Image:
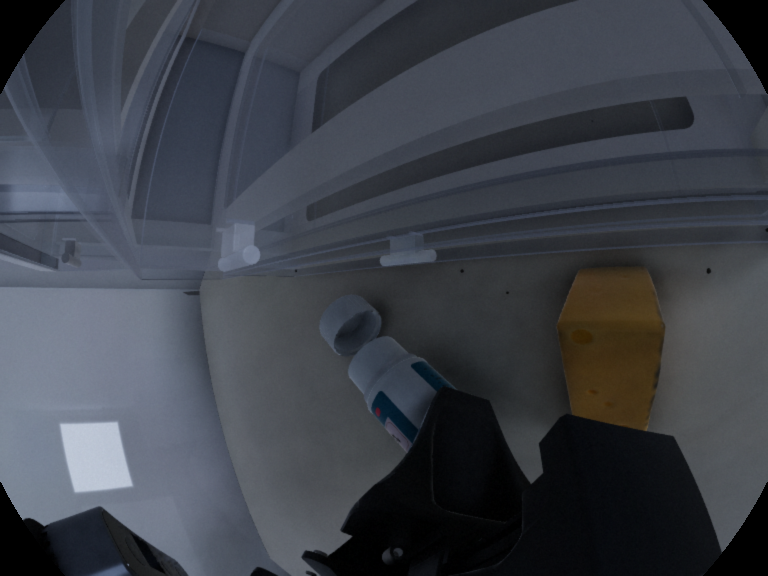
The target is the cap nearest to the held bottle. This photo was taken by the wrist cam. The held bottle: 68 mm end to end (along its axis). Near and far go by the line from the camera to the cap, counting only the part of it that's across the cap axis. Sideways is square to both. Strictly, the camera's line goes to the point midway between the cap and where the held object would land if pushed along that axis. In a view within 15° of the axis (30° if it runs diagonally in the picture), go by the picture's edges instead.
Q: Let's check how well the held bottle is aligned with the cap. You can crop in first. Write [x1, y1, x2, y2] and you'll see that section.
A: [280, 240, 480, 440]
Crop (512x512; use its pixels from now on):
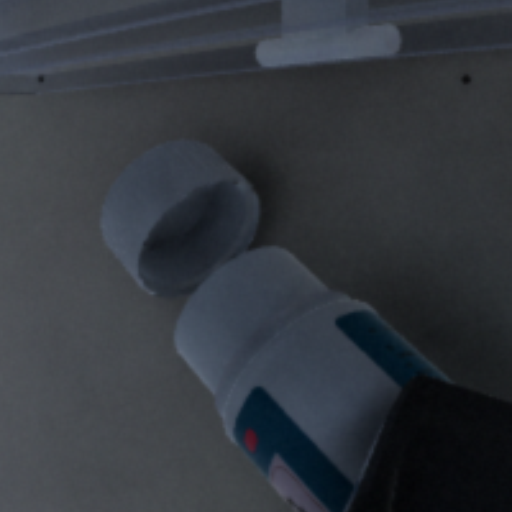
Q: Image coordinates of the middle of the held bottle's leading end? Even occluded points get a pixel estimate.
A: [237, 306]
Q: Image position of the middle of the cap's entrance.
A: [201, 241]
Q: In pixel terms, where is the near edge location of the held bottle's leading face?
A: [208, 276]
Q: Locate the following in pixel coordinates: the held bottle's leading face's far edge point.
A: [262, 331]
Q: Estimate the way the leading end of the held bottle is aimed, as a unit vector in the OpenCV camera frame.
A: [-0.61, -0.49, 0.62]
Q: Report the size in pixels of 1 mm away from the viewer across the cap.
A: 2.5
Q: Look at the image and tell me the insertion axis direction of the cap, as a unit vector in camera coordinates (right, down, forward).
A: [-0.61, -0.50, 0.62]
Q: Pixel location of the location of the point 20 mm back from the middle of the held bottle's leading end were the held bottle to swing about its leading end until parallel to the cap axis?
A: [300, 371]
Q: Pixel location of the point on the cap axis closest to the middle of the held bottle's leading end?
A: [269, 312]
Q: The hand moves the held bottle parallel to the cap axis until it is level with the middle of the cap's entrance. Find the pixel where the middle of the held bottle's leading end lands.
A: [169, 232]
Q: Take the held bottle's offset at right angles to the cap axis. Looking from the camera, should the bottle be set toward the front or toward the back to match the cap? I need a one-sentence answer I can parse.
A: It should be set toward the back.
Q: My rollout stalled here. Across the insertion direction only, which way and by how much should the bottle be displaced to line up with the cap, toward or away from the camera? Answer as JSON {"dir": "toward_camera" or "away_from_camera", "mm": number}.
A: {"dir": "away_from_camera", "mm": 11.0}
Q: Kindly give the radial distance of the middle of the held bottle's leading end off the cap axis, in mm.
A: 11.7
